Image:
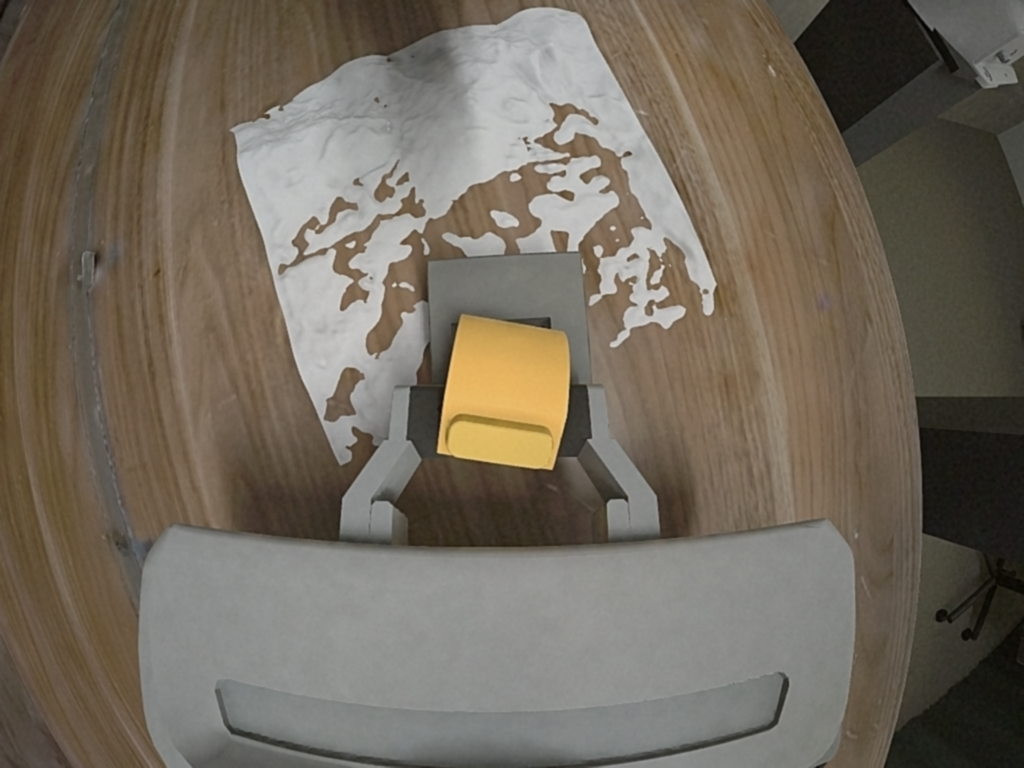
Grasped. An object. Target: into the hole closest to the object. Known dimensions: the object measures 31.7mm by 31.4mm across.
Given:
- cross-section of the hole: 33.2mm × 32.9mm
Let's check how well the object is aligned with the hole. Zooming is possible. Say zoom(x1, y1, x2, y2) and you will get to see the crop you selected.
zoom(410, 260, 610, 460)
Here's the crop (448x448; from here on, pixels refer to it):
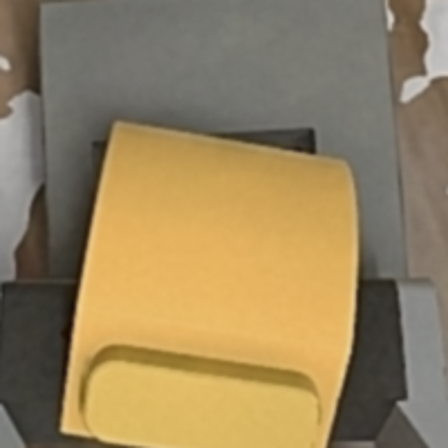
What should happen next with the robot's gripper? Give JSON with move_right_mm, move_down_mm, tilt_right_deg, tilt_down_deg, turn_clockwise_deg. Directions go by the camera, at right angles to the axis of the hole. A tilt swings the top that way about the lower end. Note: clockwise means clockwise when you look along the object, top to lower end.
{"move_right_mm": 0.0, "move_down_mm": -0.9, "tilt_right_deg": -1, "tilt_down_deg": -23, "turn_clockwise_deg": -14}
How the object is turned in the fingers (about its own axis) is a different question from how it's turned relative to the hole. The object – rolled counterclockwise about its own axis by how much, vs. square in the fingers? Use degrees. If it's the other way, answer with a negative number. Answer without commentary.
-10
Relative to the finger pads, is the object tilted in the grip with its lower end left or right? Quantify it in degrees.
0 deg
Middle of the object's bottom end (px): (210, 248)
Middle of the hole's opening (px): (210, 244)
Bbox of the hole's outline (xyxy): [91, 127, 329, 364]
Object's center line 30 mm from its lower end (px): (214, 340)
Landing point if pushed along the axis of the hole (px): (210, 250)
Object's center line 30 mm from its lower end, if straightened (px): (212, 234)
